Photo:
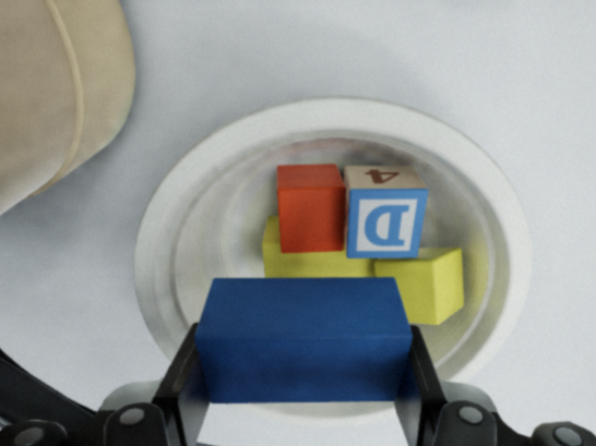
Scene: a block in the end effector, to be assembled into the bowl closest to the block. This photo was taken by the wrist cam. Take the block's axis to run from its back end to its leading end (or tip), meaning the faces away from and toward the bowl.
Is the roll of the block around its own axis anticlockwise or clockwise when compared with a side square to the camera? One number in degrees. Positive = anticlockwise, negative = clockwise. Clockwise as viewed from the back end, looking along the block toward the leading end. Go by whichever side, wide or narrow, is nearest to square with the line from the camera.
+1
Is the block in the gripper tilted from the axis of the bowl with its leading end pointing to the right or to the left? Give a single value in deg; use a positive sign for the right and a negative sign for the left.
-1
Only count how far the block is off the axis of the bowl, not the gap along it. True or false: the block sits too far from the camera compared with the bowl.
False
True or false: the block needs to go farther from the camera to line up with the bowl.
True
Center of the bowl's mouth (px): (332, 312)
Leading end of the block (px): (305, 310)
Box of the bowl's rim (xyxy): [156, 130, 510, 417]
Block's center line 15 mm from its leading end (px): (305, 340)
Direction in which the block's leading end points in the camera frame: [-0.03, -0.63, 0.78]
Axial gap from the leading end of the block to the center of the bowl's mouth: 19.7 mm
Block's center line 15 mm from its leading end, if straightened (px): (304, 340)
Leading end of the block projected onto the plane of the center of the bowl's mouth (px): (306, 278)
